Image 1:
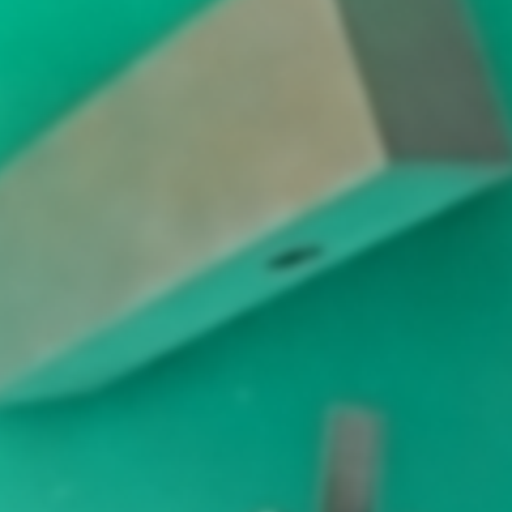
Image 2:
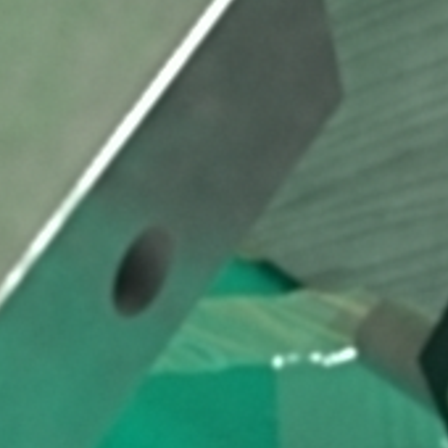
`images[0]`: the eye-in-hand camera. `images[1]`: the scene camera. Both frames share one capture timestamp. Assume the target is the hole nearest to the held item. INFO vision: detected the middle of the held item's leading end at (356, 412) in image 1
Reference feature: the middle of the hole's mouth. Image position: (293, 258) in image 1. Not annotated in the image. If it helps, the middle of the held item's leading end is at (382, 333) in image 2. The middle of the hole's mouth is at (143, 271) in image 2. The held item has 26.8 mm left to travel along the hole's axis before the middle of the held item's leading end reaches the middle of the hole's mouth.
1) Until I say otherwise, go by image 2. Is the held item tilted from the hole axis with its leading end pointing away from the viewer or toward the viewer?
away

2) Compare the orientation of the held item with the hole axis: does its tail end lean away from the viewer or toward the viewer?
toward
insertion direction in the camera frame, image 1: [-0.30, -0.95, 0.10]
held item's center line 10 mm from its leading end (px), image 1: (350, 477)
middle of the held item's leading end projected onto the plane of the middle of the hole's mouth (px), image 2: (165, 223)

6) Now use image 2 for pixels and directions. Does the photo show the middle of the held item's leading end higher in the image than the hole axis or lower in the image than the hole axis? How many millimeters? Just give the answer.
higher, 5.5 mm

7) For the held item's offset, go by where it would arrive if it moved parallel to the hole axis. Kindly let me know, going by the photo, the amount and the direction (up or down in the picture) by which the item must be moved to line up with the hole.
Down, 5.5 mm
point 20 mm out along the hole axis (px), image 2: (301, 354)
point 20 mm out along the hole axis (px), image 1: (330, 378)
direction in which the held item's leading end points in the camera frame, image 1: [0.08, -0.98, 0.21]
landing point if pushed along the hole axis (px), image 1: (305, 247)
